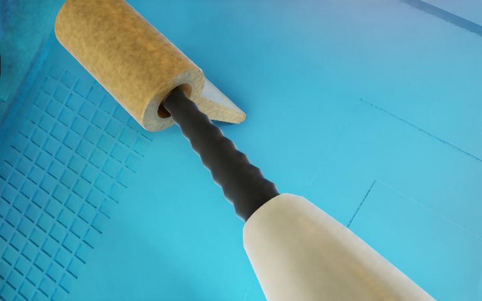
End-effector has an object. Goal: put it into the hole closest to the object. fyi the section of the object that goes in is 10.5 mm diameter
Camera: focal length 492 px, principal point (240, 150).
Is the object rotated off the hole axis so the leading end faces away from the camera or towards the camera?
away

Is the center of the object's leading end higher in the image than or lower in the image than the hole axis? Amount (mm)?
higher, 0.2 mm

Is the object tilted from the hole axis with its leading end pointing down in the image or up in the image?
up

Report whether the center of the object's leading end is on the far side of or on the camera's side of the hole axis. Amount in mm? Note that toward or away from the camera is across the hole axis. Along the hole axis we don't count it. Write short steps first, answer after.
Leading end at (174, 99), hole at (175, 101)
Gap along the axis ≈ 1.1 mm
Pushed straight in, it lands at (171, 97)
Its miss has a component of 5.2 px towards the camera
Scale that way ≈ 1.79 px/mm
Offset = 5.2 / 1.79 = 2.9 mm
Answer: camera's side, 2.9 mm
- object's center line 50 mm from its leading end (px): (301, 255)
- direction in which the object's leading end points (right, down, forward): [-0.59, -0.70, 0.40]
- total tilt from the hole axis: 9°
